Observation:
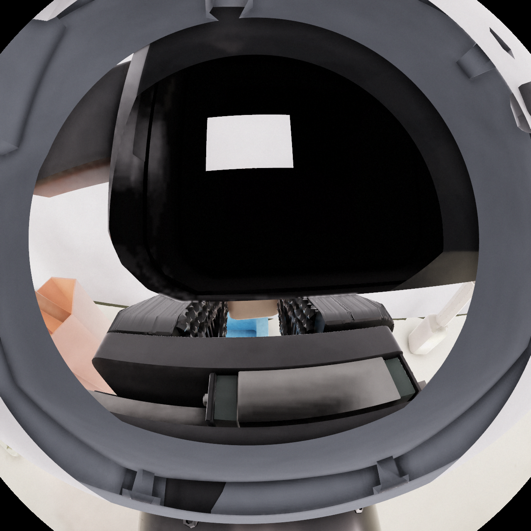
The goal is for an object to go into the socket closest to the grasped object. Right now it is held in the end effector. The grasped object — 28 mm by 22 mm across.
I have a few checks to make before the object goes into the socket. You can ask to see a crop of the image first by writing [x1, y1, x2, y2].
[190, 240, 340, 390]
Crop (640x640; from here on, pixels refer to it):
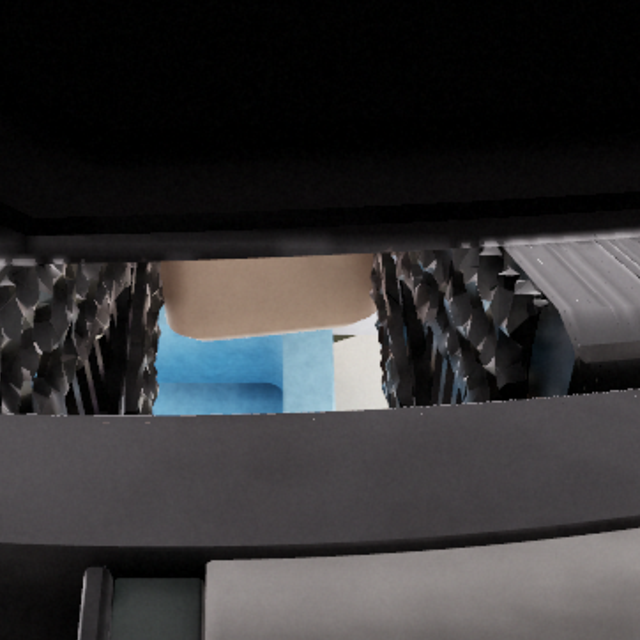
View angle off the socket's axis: 29 deg
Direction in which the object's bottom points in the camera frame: [0.01, 0.83, 0.55]
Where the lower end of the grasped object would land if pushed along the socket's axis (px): (277, 392)

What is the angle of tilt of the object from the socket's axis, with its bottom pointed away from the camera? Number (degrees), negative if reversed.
-12

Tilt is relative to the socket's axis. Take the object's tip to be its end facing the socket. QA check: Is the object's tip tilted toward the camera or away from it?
The tip is tilted 12° toward the camera.

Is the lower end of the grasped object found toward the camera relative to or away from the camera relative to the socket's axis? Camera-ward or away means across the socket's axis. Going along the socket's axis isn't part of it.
Toward

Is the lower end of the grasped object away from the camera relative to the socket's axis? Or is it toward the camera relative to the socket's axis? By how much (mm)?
Toward, 4 mm
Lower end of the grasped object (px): (269, 285)
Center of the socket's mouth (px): (193, 384)
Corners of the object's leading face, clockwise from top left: (171, 244), (351, 227), (377, 328), (176, 349)

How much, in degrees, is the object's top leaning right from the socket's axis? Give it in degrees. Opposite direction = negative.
+1

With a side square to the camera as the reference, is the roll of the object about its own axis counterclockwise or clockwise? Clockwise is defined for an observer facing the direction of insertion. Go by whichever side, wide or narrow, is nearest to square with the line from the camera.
Counterclockwise

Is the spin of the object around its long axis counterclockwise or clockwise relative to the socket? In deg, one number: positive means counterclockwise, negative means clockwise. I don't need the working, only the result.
+7
